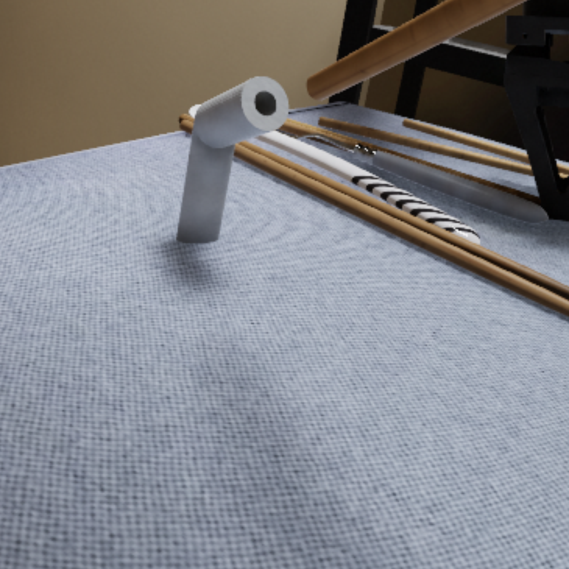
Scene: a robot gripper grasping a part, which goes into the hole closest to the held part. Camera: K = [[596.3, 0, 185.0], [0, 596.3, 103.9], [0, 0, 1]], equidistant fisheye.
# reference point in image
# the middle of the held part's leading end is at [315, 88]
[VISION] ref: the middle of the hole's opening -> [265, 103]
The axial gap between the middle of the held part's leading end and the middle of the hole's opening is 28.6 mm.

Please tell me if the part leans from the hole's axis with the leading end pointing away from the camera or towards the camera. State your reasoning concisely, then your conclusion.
Leading end at [315, 88]
50 mm back along its center line: [476, 5]
If it were straight, that would be at [479, 20]
The difference has a component of 3.9 px away from the camera
At about 2.97 px/mm, that's 3.9 / 2.97 = 1.3 mm
Its rear end leans asin(1.3 / 50) = 1° that way, so its leading end points towards the camera
So: Towards
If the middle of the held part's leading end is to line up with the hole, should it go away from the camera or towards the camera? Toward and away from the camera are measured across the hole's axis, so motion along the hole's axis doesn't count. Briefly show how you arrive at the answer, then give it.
Leading end at [315, 88], hole at [265, 103]
Gap along the axis ≈ 28.6 mm
Pushed straight in, it lands at [254, 113]
Its miss has a component of 13.8 px towards the camera
Scale that way ≈ 2.95 px/mm
Offset = 13.8 / 2.95 = 4.7 mm
So: Away
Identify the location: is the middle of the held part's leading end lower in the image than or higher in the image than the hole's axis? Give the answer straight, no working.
Lower
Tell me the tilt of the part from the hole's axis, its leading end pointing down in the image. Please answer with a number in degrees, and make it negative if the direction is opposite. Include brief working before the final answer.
Leading end at [315, 88]
50 mm back along its center line: [476, 5]
If it were straight, that would be at [479, 20]
The difference has a component of 15.6 px up in the image
At about 5.67 px/mm, that's 15.6 / 5.67 = 2.8 mm
Its rear end leans asin(2.8 / 50) = 3° that way, so its leading end points down in the image
So: 3
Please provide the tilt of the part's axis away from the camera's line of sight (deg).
41 deg
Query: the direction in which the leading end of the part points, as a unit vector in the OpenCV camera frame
[-0.41, 0.28, 0.87]
